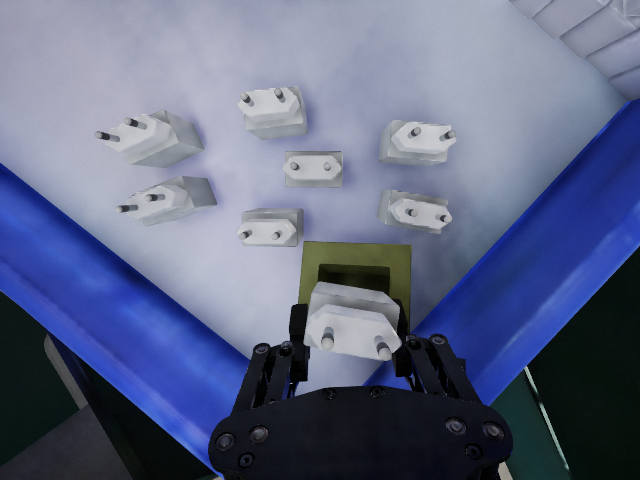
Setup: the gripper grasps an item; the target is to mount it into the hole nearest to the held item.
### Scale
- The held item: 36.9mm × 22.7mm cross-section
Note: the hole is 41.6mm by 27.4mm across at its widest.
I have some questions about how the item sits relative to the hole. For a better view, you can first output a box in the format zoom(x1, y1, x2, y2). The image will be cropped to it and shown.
zoom(260, 210, 450, 400)
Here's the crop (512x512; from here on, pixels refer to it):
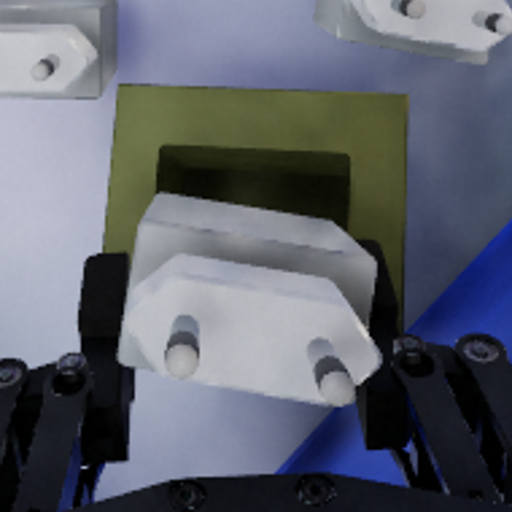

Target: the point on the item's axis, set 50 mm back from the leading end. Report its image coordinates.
(247, 314)

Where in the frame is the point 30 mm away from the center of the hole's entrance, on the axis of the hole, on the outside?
(232, 193)

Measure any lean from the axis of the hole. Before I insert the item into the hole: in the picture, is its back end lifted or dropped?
Dropped

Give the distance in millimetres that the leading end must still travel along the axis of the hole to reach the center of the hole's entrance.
Unclear when looking along the axis: probably 0 to 21 mm. A side view would settle it.

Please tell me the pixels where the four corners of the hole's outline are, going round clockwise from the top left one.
(159, 143), (351, 153), (346, 284), (148, 269)

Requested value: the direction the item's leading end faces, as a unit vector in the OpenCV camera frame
[0.05, 0.03, 1.00]

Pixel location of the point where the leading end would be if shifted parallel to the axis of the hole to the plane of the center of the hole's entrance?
(241, 264)

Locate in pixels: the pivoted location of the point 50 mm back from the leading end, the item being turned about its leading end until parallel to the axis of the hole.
(199, 241)

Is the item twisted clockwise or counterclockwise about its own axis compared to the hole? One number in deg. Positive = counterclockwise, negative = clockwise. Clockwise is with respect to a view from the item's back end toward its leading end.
-6

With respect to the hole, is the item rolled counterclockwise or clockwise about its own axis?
clockwise

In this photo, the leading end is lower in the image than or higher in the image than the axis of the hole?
lower

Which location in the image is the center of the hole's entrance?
(249, 211)

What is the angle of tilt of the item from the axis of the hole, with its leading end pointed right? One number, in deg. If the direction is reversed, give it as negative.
-8

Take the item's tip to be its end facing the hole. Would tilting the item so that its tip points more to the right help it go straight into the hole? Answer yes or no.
yes

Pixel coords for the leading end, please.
(236, 261)
